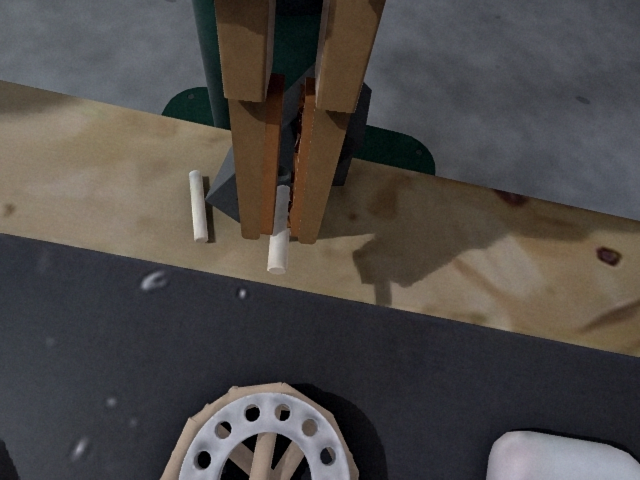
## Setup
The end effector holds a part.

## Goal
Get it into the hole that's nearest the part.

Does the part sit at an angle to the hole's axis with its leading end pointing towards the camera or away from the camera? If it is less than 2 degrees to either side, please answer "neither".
Towards
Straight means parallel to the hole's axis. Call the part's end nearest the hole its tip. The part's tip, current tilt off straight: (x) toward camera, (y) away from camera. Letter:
x
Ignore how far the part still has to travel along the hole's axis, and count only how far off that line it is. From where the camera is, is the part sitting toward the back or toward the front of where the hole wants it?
front
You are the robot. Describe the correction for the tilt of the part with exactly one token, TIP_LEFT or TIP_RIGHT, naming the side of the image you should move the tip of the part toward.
TIP_RIGHT
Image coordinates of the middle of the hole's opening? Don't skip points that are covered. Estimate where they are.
(278, 173)
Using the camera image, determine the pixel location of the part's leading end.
(283, 189)
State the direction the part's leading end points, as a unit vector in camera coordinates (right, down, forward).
[0.02, -0.88, 0.48]
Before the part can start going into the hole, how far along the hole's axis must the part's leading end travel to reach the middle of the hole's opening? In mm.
9 mm
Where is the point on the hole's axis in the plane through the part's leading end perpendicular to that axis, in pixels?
(271, 195)
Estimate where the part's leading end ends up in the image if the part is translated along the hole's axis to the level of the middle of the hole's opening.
(290, 167)
